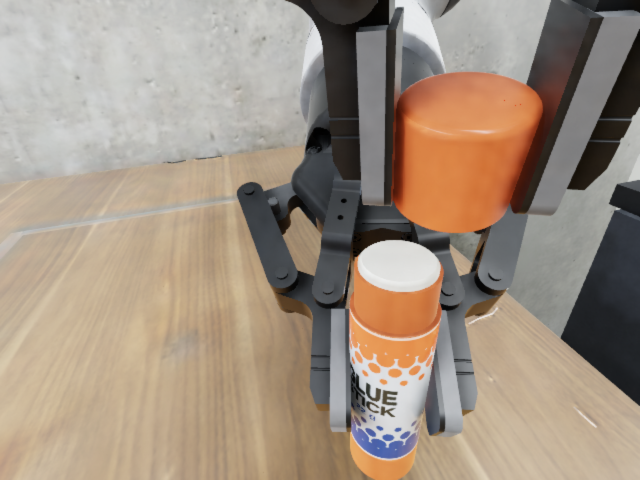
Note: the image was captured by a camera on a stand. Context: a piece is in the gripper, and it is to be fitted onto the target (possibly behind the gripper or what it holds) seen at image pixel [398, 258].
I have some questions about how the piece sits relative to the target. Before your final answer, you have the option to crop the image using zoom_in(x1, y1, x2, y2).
zoom_in(270, 0, 640, 370)
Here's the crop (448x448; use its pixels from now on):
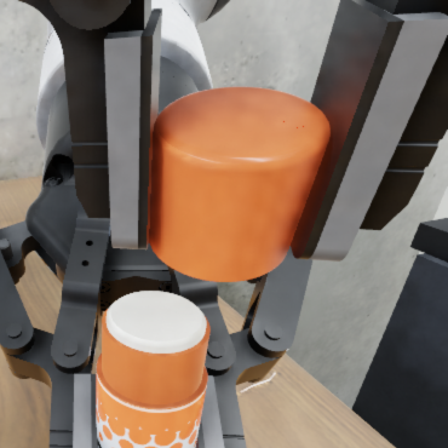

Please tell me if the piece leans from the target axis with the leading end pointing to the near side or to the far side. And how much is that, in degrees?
Far side, 17°

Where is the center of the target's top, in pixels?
(155, 313)

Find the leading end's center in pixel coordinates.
(215, 234)

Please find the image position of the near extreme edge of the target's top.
(149, 342)

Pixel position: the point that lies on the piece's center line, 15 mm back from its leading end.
(228, 170)

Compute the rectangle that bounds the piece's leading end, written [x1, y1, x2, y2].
[147, 195, 288, 282]

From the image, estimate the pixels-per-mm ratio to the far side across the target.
2.4

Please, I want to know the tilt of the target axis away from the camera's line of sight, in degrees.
56°

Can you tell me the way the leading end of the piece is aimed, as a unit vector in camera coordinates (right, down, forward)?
[0.12, 0.68, 0.73]

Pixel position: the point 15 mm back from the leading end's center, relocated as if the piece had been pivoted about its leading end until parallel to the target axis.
(226, 160)

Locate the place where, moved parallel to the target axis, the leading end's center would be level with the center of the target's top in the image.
(203, 313)
